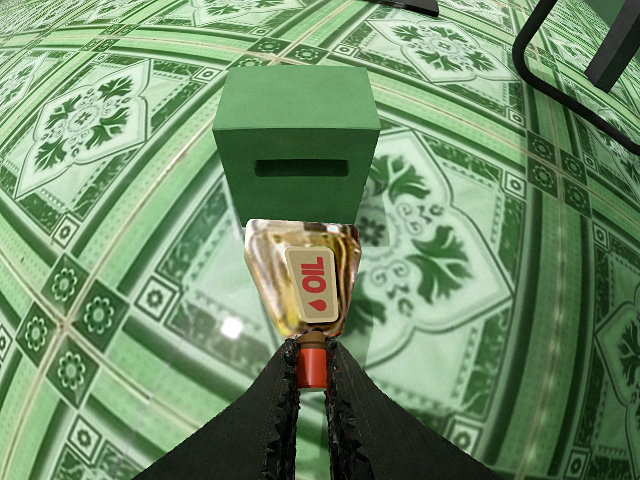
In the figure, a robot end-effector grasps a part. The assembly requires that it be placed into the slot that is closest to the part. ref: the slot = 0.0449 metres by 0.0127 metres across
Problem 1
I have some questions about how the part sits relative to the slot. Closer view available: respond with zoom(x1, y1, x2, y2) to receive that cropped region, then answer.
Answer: zoom(150, 40, 520, 410)
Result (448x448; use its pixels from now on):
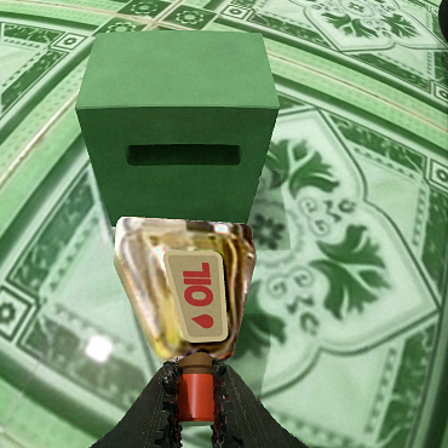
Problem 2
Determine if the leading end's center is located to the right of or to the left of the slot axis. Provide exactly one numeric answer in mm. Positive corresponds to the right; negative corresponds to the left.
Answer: -0.1
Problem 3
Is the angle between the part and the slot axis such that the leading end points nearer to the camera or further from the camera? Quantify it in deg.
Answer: further, 7°
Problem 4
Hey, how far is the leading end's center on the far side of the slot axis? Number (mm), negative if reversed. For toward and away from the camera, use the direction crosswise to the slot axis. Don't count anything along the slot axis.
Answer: -7.9
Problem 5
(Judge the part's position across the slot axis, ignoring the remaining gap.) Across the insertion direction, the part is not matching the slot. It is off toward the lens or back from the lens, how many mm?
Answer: Toward the lens, 7.9 mm.
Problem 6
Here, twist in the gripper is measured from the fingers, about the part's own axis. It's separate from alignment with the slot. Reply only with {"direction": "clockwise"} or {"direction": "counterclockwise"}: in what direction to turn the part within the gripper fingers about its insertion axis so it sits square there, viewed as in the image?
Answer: {"direction": "counterclockwise"}
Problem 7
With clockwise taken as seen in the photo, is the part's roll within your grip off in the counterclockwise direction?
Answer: No
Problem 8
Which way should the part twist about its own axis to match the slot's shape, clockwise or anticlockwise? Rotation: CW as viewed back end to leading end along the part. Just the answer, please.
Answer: anticlockwise
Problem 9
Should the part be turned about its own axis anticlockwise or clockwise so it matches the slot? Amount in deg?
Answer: anticlockwise, 11°
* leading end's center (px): x=184, y=227
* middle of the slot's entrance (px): x=183, y=155
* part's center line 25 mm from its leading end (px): x=191, y=299
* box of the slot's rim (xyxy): [123, 144, 244, 165]
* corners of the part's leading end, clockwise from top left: x=118, y=213, x=251, y=221, x=241, y=239, x=116, y=233
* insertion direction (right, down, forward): [-0.03, -0.89, 0.45]
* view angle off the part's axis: 54°
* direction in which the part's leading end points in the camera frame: [-0.11, -0.83, 0.55]
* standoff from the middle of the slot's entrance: 36.3 mm
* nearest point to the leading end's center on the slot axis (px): x=184, y=239
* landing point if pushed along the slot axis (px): x=183, y=141
